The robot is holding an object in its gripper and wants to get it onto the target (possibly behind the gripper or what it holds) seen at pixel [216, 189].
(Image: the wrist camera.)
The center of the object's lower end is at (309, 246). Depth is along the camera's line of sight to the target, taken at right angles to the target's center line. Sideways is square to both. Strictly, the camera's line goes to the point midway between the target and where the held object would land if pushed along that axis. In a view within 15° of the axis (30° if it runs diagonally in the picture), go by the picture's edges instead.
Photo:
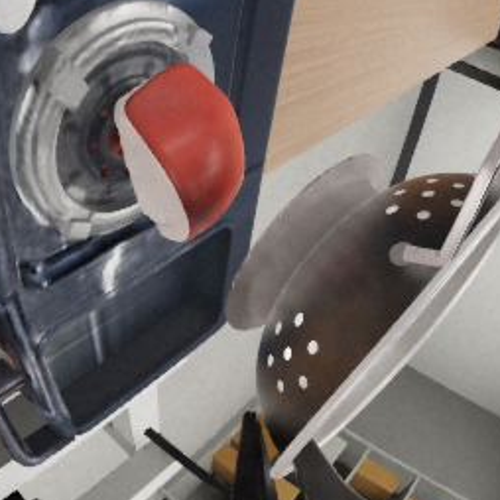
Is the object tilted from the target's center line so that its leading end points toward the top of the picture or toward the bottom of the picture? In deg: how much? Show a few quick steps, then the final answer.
Leading end at (309, 246)
30 mm back along its center line: (392, 317)
If it were straight, that would be at (404, 301)
The difference has a component of 19.2 px toward the bottom of the picture
At about 3.92 px/mm, that's 19.2 / 3.92 = 4.9 mm
Its rear end leans asin(4.9 / 30) = 9° that way, so its leading end points toward the top of the picture
Final answer: Up, 9°

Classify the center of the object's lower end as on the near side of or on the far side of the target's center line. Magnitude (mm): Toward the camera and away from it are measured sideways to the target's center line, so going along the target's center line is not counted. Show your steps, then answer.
Leading end at (309, 246), target at (216, 189)
Gap along the axis ≈ 29.6 mm
Pushed straight on, it lands at (227, 197)
Its miss has a component of 14.0 px to the far side
Scale that way ≈ 1.74 px/mm
Offset = 14.0 / 1.74 = 8.0 mm
Final answer: Far side, 8.0 mm

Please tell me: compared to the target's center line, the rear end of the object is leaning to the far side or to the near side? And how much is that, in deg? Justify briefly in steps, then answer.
If it were straight, the object would be seen about 72° from end-on
It's seen about 70° from end-on
Its rear end leans 72 - 70 = 2° to the near side, so its leading end points to the far side
Final answer: Near side, 2°
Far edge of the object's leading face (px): (335, 262)
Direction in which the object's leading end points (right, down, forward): [-0.70, -0.55, 0.46]
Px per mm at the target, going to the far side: 1.8
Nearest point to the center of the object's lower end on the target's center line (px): (300, 241)
